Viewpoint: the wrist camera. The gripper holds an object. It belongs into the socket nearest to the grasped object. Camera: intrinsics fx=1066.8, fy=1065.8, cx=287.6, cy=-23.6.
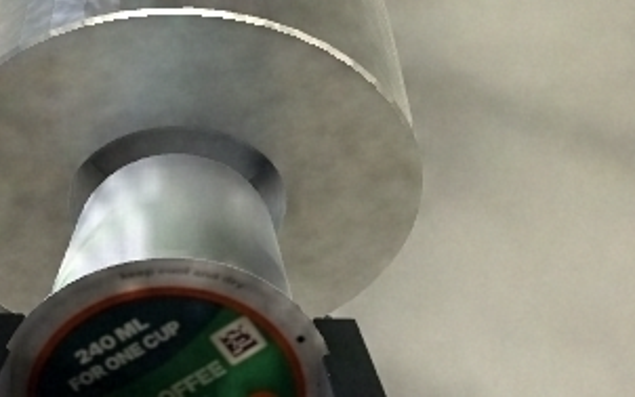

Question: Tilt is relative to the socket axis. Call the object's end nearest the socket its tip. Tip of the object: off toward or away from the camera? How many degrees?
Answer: Away, 16°
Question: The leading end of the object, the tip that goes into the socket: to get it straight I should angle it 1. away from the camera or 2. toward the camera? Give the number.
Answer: 2
